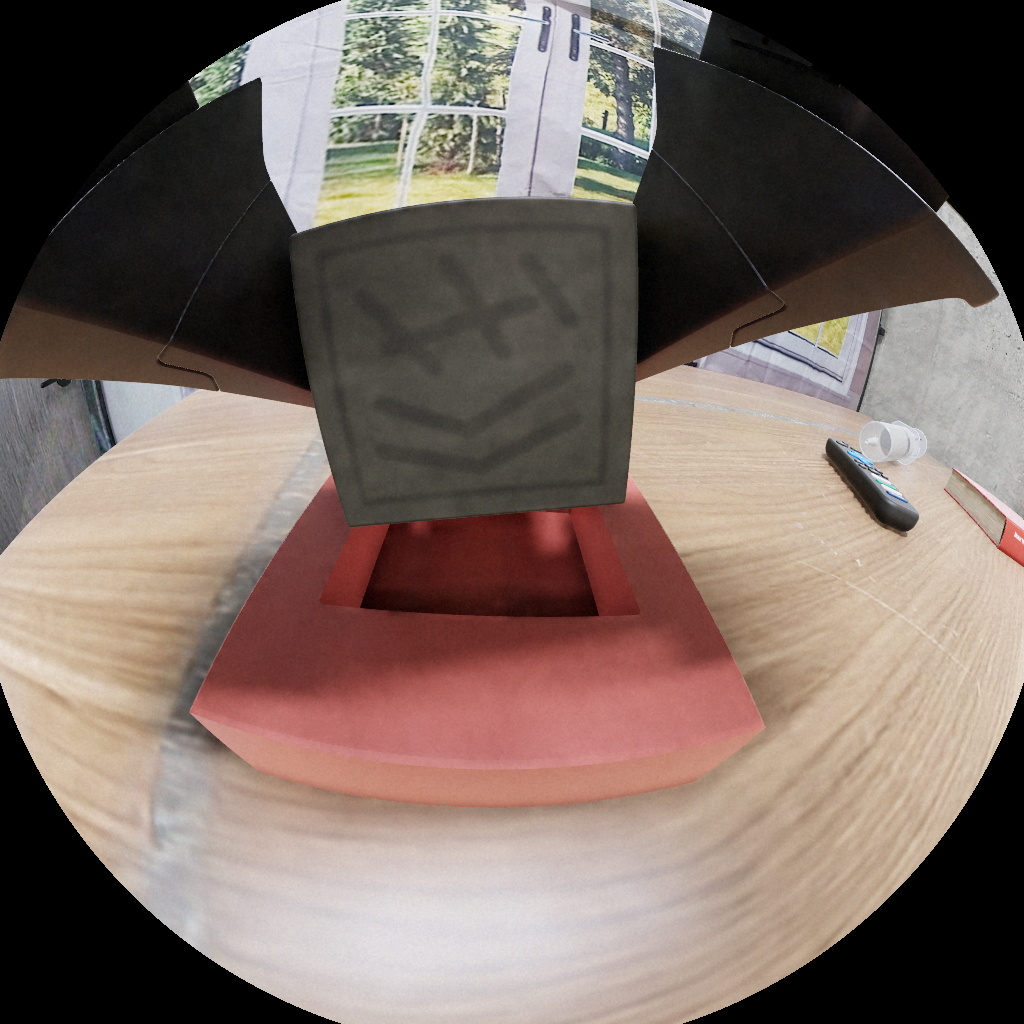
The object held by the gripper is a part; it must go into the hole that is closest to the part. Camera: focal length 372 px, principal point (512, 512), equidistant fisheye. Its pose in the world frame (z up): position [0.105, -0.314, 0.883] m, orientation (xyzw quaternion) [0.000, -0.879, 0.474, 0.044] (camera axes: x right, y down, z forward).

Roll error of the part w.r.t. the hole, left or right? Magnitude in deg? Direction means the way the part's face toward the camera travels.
Right, 2°
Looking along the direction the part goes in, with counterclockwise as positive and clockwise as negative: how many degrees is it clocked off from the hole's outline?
2°
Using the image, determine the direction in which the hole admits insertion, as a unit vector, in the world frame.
[0.00, 0.00, -1.00]
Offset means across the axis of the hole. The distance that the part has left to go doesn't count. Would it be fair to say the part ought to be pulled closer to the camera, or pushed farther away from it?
pulled
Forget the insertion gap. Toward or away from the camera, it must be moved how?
Toward the camera
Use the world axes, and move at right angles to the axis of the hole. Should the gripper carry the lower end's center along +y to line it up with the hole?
Yes
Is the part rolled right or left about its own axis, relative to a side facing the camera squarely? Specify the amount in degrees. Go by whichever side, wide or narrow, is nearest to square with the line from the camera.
Left, 1°
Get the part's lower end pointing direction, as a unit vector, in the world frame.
[-0.13, 0.03, -0.99]
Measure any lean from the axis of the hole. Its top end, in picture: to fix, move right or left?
right
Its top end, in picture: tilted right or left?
left
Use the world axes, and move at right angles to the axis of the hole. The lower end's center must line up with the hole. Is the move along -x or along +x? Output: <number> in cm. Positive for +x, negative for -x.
-0.06
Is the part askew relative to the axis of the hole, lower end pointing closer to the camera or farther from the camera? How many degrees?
Closer, 2°
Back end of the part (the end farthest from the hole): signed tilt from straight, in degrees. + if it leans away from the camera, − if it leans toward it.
2°
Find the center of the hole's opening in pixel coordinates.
(482, 513)
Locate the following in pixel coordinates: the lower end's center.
(483, 455)
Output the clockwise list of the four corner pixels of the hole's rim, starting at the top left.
(392, 454), (578, 462), (641, 614), (317, 603)
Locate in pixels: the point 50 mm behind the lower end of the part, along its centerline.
(465, 242)
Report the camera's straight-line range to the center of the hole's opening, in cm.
8.5 cm
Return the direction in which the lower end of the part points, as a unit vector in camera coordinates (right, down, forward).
[0.05, 0.85, 0.53]
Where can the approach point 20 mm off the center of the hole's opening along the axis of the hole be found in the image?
(486, 431)
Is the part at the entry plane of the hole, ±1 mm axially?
No
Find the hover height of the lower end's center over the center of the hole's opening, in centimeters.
0.93 cm
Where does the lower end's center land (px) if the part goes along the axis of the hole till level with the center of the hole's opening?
(481, 488)
